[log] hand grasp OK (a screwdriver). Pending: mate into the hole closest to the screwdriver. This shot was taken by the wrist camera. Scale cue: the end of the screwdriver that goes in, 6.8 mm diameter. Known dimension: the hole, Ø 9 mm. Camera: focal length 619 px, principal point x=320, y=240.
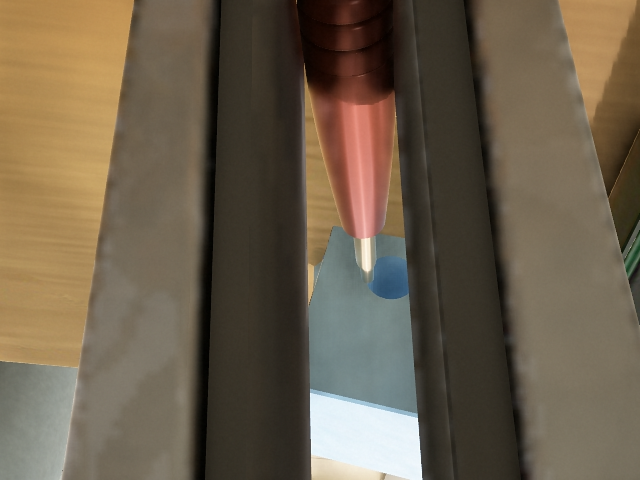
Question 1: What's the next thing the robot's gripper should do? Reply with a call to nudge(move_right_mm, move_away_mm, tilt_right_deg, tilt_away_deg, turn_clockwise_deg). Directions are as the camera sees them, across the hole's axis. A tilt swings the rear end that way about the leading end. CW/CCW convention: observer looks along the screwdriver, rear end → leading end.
nudge(4.0, 2.3, 1, 0, 0)
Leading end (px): x=368, y=283
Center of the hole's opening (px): x=390, y=277
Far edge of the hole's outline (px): x=390, y=255
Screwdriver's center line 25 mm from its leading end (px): x=361, y=198
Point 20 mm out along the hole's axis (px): x=393, y=211
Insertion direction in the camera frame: [0.08, 0.55, 0.83]
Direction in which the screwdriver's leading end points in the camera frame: [0.10, 0.54, 0.83]
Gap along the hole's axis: 1.7 mm
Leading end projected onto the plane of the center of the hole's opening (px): x=368, y=288
